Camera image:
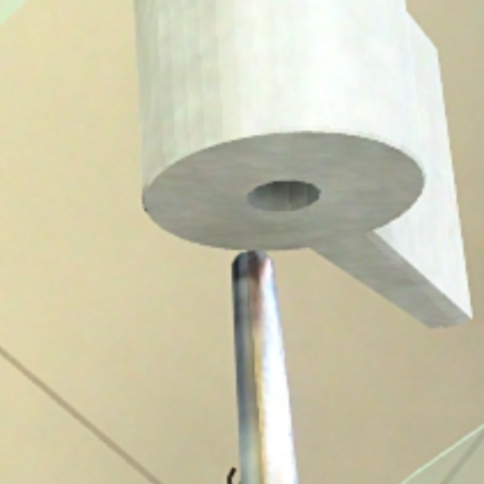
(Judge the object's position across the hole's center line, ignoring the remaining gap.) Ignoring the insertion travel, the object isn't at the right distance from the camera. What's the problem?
It's too far from the camera.

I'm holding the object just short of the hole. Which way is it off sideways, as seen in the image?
Left.

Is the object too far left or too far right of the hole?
left

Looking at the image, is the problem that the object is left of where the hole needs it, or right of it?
It's left of it.
